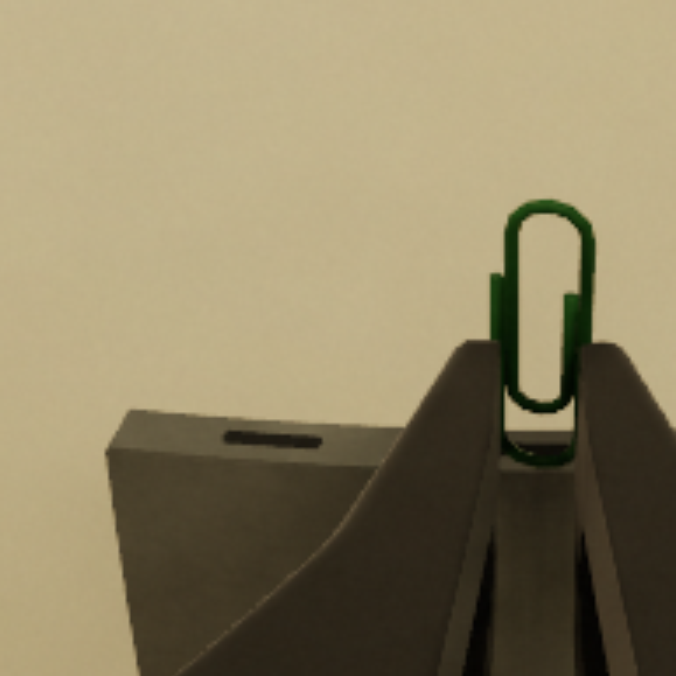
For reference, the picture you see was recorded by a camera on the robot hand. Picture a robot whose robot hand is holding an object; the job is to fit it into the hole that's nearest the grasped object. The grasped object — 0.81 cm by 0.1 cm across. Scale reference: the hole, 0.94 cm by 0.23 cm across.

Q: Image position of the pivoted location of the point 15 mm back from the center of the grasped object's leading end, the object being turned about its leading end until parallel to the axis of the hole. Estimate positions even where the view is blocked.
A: [539, 314]
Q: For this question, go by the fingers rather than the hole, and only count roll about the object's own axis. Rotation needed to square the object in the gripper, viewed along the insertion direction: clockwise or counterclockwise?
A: Counterclockwise
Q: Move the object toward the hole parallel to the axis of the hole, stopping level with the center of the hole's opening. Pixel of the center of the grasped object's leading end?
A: [537, 489]
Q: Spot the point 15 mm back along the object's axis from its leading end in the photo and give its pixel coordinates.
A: [540, 341]
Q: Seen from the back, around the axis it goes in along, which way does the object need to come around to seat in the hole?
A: Counterclockwise
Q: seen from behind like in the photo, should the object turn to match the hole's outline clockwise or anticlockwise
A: anticlockwise
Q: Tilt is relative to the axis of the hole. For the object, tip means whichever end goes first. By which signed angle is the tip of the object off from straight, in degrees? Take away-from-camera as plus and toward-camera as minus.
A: +15°
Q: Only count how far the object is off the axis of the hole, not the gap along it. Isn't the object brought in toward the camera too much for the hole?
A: Yes
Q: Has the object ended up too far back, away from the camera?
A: No
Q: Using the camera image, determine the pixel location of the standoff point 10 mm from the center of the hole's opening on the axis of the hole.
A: [521, 355]
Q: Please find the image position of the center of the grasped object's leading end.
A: [537, 466]
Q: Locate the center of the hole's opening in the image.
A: [520, 449]
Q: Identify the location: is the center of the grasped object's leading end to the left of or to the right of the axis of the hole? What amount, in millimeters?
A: 1.5 mm right
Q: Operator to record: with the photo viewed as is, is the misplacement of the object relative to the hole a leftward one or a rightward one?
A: Rightward
